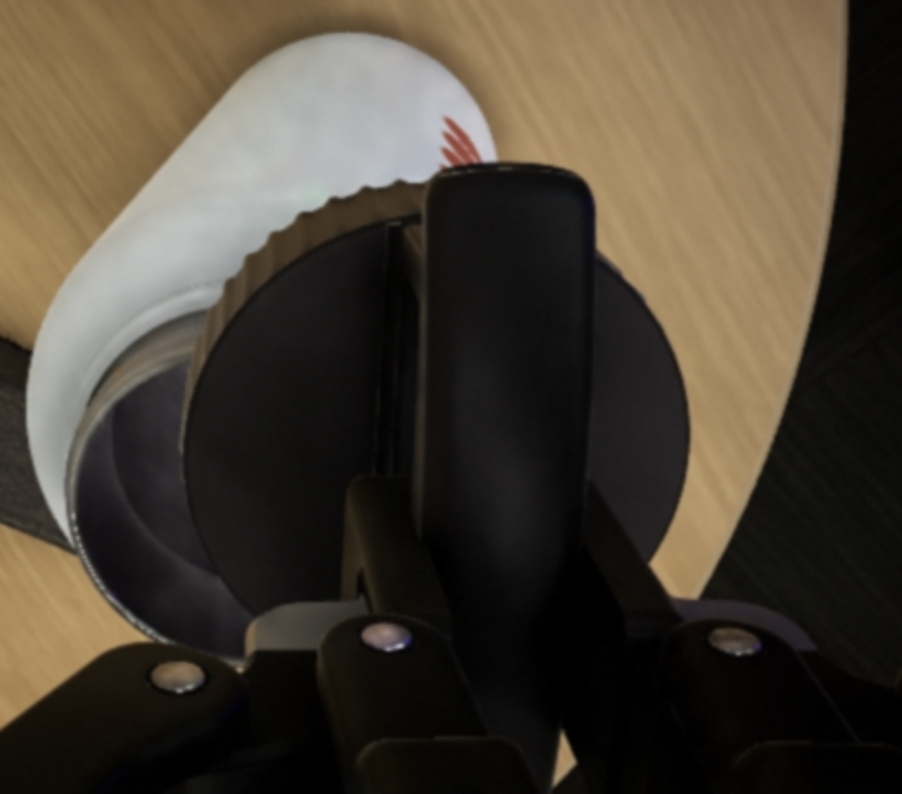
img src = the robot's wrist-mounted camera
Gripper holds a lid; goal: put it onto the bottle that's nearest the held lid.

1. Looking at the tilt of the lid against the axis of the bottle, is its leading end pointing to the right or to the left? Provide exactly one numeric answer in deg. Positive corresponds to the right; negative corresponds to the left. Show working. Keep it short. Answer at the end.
Leading end at [415, 405]
50 mm back along its center line: [472, 562]
If it were straight, that would be at [401, 567]
The difference has a component of 67.9 px to the right
At about 8.75 px/mm, that's 67.9 / 8.75 = 7.8 mm
Its rear end leans asin(7.8 / 50) = 9° that way, so its leading end points to the left
=> -9

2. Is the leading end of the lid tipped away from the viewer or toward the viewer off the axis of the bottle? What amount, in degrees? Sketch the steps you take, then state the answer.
Leading end at [415, 405]
50 mm back along its center line: [472, 562]
If it were straight, that would be at [401, 567]
The difference has a component of 18.5 px toward the viewer
At about 7.68 px/mm, that's 18.5 / 7.68 = 2.4 mm
Its rear end leans asin(2.4 / 50) = 3° that way, so its leading end points away from the viewer
=> 3° away

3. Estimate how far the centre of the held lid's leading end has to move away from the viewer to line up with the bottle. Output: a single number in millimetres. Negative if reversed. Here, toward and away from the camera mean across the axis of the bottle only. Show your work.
Leading end at [415, 405], bottle at [238, 516]
Gap along the axis ≈ 5.5 mm
Pushed straight on, it lands at [416, 392]
Its miss has a component of 160.5 px toward the viewer
Scale that way ≈ 5.84 px/mm
Offset = 160.5 / 5.84 = 27.5 mm
=> 27.5

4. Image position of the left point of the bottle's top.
[63, 476]

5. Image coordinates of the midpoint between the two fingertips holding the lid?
[462, 550]

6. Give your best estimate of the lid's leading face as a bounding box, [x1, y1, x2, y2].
[186, 178, 646, 608]

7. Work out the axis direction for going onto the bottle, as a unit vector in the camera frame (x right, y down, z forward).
[0.16, -0.37, 0.92]

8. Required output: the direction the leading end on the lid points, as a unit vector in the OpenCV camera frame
[0.00, -0.35, 0.93]

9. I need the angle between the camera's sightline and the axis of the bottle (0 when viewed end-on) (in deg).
28

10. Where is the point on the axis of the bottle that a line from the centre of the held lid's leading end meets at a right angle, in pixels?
[233, 532]
